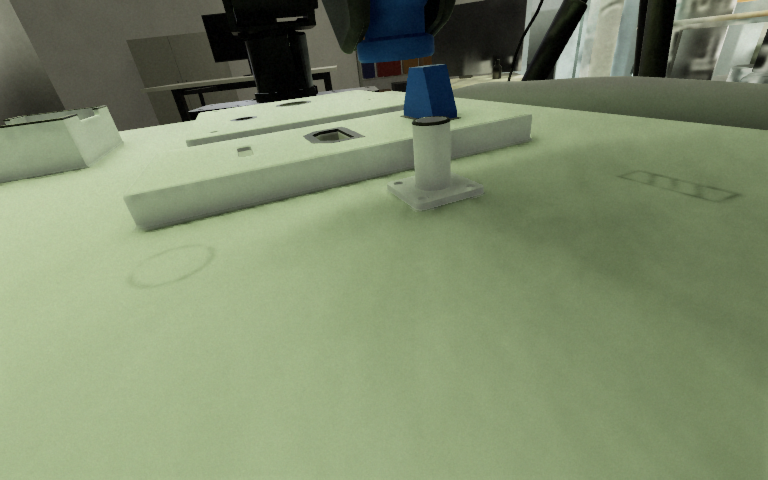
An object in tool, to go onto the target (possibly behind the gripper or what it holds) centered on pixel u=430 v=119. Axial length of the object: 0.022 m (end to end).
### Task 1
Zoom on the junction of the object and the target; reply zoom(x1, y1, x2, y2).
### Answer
zoom(300, 0, 500, 200)
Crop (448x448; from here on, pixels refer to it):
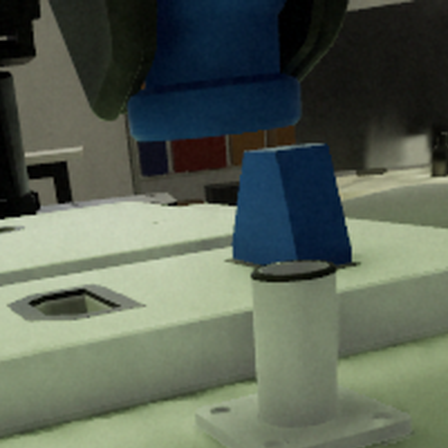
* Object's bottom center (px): (215, 131)
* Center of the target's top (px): (293, 267)
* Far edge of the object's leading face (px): (218, 127)
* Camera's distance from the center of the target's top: 7.9 cm
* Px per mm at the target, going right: 10.4
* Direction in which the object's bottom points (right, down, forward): [0.10, 0.86, 0.50]
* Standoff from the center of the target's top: 12.4 mm
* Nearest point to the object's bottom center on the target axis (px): (288, 123)

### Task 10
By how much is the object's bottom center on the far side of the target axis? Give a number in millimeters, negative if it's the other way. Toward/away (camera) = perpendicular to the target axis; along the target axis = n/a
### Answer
-3.4

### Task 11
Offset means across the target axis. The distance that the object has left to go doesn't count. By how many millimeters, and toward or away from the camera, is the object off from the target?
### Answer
3.4 mm toward the camera.

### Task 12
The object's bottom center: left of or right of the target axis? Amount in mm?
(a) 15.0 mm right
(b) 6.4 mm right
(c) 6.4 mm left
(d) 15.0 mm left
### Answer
c

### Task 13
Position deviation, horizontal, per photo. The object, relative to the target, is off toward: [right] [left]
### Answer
Left

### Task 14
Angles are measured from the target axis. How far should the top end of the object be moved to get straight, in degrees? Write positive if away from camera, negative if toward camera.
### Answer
+1.7°

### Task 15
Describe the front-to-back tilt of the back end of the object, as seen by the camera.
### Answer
Leaning toward the camera

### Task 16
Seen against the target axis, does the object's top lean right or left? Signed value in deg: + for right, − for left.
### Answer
+0.3
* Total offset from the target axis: 7.3 mm
